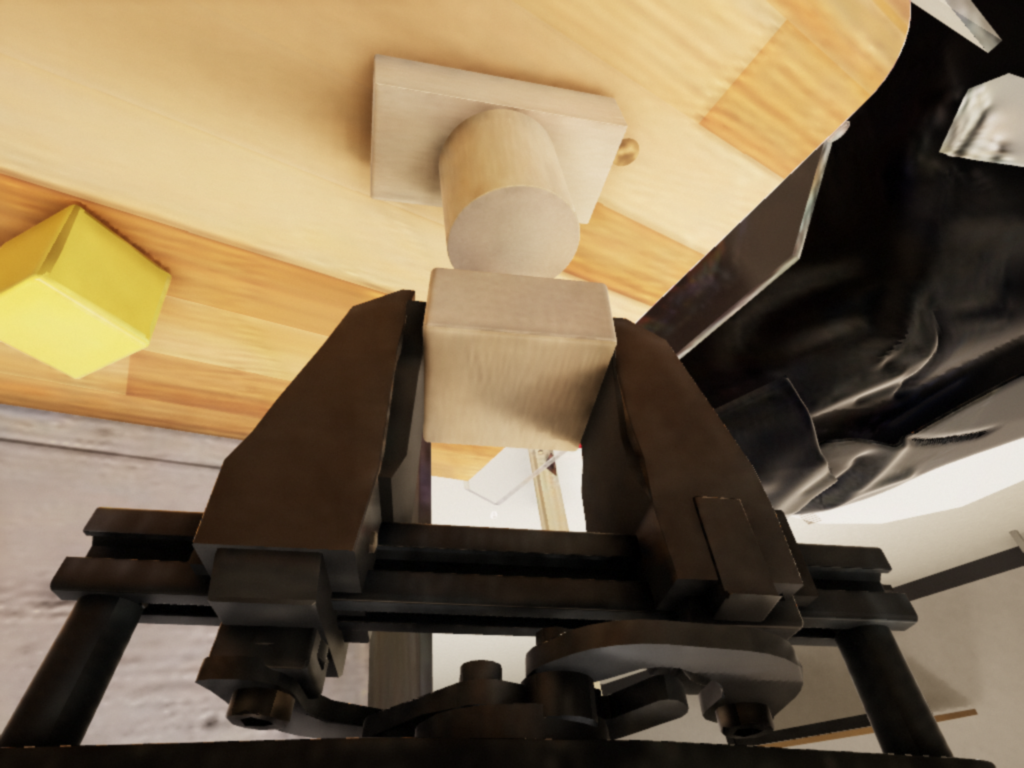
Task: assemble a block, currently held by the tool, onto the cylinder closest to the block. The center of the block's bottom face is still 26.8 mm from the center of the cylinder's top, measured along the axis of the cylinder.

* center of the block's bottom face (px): (510, 338)
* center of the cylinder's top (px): (514, 245)
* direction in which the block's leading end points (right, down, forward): [-0.01, -0.75, 0.66]
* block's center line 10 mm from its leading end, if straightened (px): (517, 381)
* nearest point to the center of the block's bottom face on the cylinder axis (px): (533, 336)
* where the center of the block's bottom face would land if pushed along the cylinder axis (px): (493, 246)

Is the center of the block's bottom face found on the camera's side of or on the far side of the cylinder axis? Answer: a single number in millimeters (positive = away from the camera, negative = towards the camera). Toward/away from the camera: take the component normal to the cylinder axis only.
-1

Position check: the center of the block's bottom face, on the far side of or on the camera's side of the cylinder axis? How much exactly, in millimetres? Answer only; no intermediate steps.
camera's side, 1 mm

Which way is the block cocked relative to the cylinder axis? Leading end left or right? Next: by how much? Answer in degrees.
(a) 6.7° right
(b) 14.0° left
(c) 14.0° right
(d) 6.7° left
a

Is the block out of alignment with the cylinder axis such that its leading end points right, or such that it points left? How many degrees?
right, 6.7°

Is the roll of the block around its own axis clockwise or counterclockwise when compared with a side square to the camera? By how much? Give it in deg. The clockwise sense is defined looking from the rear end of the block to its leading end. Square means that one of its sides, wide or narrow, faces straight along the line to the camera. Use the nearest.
clockwise, 7.0°

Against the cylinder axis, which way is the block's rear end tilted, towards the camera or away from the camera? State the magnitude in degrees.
towards, 6.3°

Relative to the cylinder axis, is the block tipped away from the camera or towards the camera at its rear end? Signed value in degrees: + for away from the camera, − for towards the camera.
-6.3
